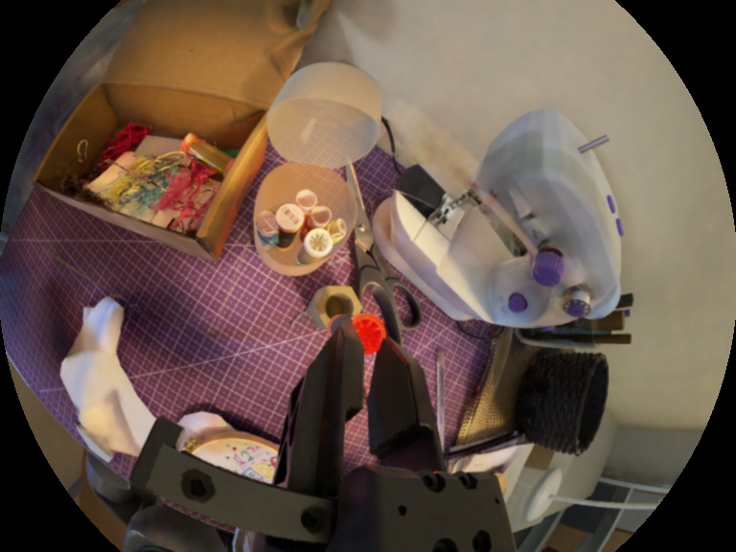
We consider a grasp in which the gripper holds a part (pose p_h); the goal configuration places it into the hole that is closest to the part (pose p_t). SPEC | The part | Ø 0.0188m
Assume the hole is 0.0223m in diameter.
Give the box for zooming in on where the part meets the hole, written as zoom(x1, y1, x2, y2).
zoom(300, 280, 410, 390)
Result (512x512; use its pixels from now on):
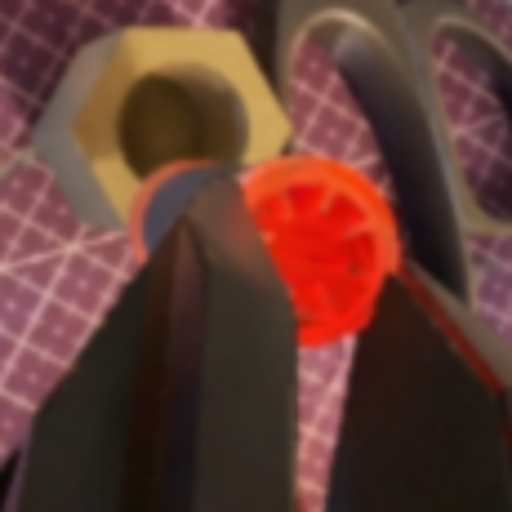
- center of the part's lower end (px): (192, 226)
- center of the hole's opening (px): (184, 129)
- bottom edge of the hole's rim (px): (184, 199)
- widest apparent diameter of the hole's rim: 139 px
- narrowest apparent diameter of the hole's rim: 132 px
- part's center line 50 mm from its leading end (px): (294, 249)
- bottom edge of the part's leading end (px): (193, 292)
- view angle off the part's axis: 12 deg
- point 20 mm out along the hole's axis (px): (225, 124)
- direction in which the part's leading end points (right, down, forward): [-0.30, 0.15, 0.94]
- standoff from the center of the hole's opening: 22 mm
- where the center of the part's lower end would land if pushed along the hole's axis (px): (151, 220)

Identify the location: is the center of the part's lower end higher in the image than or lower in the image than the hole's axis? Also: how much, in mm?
lower, 15 mm

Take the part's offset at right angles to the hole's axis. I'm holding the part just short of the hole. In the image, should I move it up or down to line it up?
up

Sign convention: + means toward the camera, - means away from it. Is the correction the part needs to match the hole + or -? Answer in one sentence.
The correction is -.

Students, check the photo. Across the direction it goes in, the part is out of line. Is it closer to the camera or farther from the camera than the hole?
Closer
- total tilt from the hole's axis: 6 deg
